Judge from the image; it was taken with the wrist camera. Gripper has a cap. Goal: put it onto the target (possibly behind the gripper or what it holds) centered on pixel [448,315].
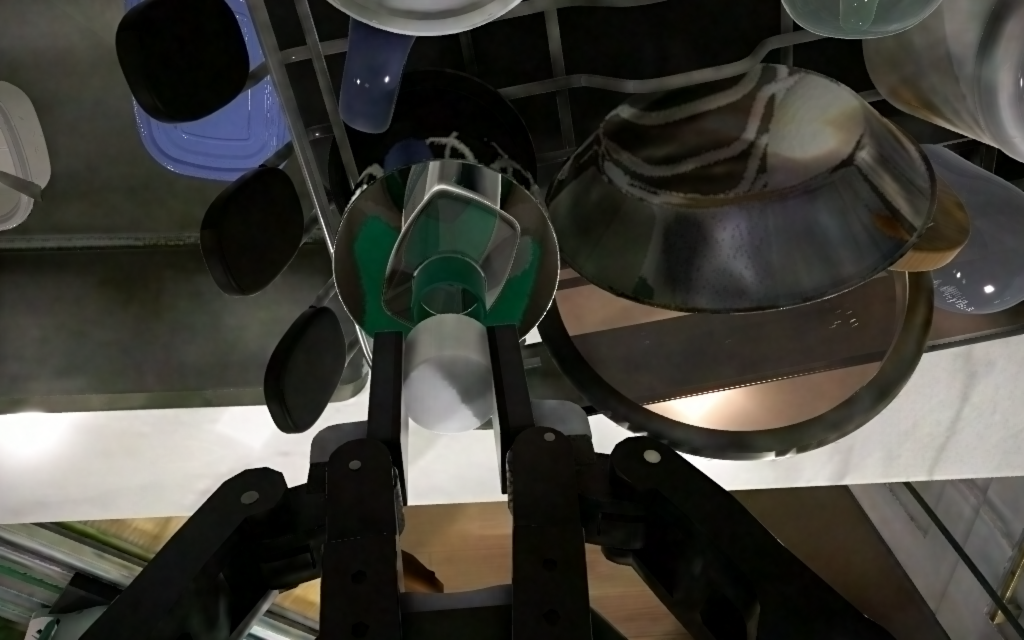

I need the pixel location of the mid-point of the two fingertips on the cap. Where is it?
(448, 354)
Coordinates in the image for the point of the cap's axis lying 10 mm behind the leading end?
(450, 376)
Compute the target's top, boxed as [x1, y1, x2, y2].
[410, 281, 487, 347]
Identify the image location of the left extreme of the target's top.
(410, 315)
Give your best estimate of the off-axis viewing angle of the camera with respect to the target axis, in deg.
29
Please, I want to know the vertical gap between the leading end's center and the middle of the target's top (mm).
13.7
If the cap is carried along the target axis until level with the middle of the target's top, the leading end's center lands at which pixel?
(449, 326)
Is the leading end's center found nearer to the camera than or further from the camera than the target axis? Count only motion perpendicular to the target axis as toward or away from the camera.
further
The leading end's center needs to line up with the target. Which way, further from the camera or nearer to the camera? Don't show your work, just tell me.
nearer
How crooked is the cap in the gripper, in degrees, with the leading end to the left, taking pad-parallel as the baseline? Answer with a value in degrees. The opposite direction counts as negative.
-1
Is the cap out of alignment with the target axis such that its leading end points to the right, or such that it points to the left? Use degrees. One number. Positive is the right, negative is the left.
0
